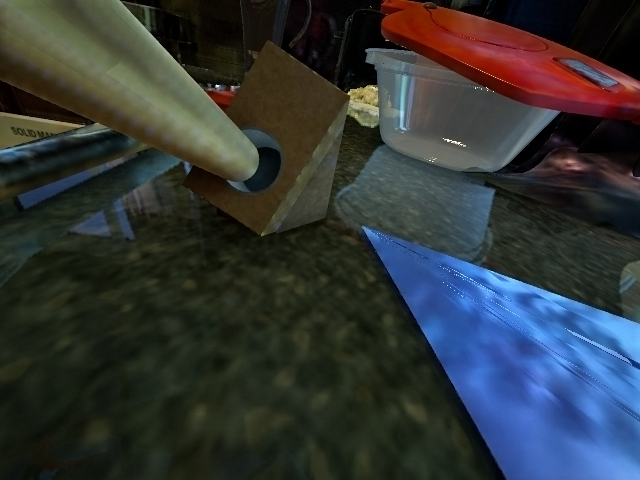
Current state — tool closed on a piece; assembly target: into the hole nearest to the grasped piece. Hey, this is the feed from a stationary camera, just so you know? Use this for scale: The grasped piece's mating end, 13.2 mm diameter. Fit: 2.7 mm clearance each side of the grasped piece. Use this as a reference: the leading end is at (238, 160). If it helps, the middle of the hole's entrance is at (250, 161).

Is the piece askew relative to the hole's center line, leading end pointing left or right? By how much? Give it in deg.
0 deg
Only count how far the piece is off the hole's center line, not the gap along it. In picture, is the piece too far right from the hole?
No
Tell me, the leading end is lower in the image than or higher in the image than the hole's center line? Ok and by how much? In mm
Lower, 0.1 mm
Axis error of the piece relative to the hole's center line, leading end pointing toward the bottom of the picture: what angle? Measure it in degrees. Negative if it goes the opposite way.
1
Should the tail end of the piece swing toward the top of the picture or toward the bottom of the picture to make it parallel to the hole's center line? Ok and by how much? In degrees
Down, 1 deg
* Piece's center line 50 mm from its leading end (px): (77, 52)
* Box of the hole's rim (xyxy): [220, 129, 280, 192]
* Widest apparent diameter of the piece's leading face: 45 px
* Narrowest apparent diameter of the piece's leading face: 43 px
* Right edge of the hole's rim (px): (281, 161)
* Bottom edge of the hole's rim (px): (251, 192)
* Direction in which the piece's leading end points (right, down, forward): [0.02, -0.08, 1.00]
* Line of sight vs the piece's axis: 22 deg
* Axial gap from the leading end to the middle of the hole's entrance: 1.8 mm
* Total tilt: 1 deg
